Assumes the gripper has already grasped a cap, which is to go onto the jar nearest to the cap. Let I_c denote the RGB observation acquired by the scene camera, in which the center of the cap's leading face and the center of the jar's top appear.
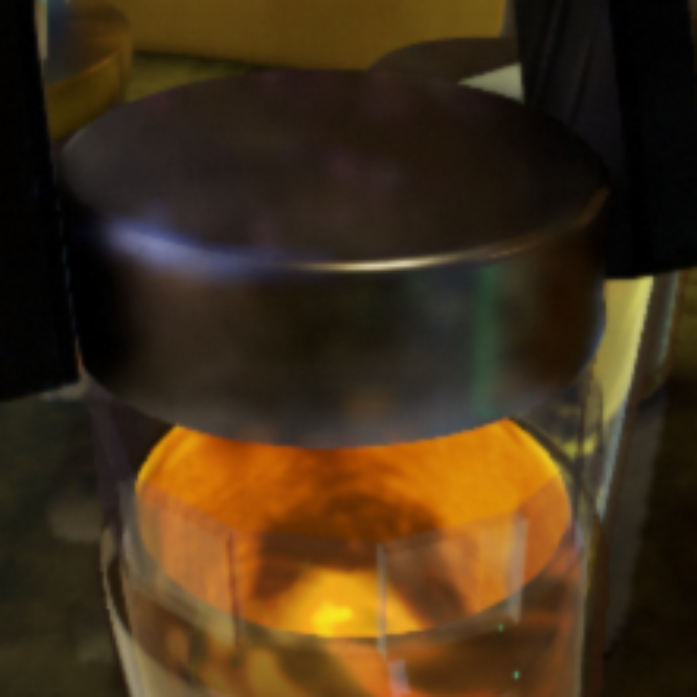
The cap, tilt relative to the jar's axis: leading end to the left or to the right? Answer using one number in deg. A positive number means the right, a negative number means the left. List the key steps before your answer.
Leading end at [334, 296]
10 mm back along its center line: [337, 182]
If it were straight, that would be at [339, 183]
The difference has a component of 1.9 px to the left
At about 12.52 px/mm, that's 1.9 / 12.52 = 0.2 mm
Its back end leans asin(0.2 / 10) = 1° that way, so its leading end points to the right
Answer: 1

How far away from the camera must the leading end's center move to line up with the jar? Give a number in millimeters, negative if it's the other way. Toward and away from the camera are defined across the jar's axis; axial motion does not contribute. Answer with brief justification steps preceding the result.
Leading end at [334, 296], jar at [350, 391]
Gap along the axis ≈ 2.2 mm
Pushed straight on, it lands at [333, 319]
Its miss has a component of 70.8 px further from the camera
Scale that way ≈ 6.19 px/mm
Offset = 70.8 / 6.19 = 11.4 mm
Answer: -11.4

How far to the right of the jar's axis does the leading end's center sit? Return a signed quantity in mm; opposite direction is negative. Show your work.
Leading end at [334, 296], jar at [350, 391]
Gap along the axis ≈ 2.2 mm
Pushed straight on, it lands at [333, 319]
Its miss has a component of 18.1 px to the left
Scale that way ≈ 12.43 px/mm
Offset = 18.1 / 12.43 = 1.5 mm
Answer: -1.5
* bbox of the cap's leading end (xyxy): [64, 193, 603, 449]
